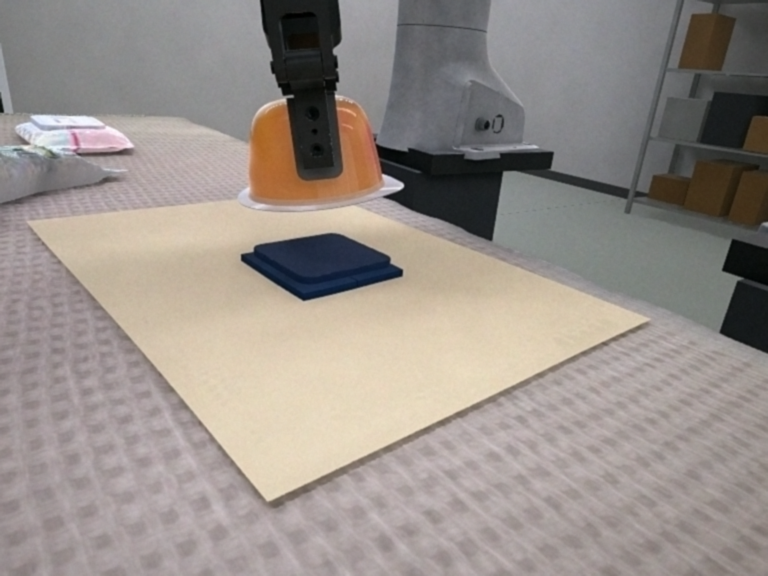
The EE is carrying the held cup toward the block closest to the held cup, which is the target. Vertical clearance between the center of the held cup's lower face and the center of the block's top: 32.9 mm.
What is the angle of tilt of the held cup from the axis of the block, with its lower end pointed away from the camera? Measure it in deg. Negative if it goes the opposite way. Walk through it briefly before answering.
If it were straight, the held cup would be seen about 78° from end-on
It's seen about 77° from end-on
Its back end leans 78 - 77 = 1° nearer to the camera, so its lower end points further from the camera
Answer: 1
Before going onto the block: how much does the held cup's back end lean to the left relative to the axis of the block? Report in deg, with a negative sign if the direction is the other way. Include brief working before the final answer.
Lower end at [321, 189]
10 mm back along its center line: [319, 171]
If it were straight, that would be at [322, 171]
The difference has a component of 2.6 px to the left
At about 1.83 px/mm, that's 2.6 / 1.83 = 1.4 mm
Its back end leans asin(1.4 / 10) = 8° that way, so its lower end points to the right
Answer: 8
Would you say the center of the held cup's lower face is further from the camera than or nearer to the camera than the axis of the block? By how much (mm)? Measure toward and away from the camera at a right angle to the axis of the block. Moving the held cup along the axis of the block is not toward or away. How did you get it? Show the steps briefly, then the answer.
Lower end at [321, 189], block at [322, 252]
Gap along the axis ≈ 32.9 mm
Pushed straight on, it lands at [320, 246]
Its miss has a component of 5.9 px further from the camera
Scale that way ≈ 0.56 px/mm
Offset = 5.9 / 0.56 = 10.5 mm
Answer: Further, 10.5 mm
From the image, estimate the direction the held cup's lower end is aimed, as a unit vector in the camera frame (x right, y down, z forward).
[0.07, 0.91, 0.41]
